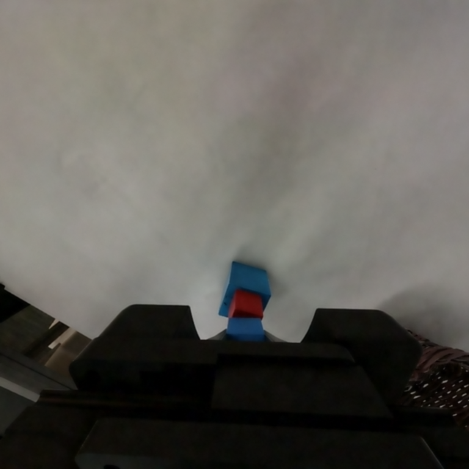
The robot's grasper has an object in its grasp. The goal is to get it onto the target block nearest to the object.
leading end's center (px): x=244, y=334
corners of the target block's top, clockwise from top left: x=235, y=308, x=264, y=316, x=253, y=337, x=226, y=330
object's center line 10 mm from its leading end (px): x=244, y=340
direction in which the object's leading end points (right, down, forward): [0.05, 0.07, 1.00]
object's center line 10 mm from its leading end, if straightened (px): x=244, y=344
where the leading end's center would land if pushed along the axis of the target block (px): x=244, y=323

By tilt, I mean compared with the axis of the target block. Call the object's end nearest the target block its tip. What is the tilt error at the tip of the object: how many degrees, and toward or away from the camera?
25° away from the camera

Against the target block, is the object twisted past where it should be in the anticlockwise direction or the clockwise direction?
anticlockwise

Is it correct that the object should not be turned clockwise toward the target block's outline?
No

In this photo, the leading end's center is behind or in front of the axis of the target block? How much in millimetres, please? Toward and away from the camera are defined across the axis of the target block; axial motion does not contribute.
0.2 mm behind
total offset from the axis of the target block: 0.2 mm
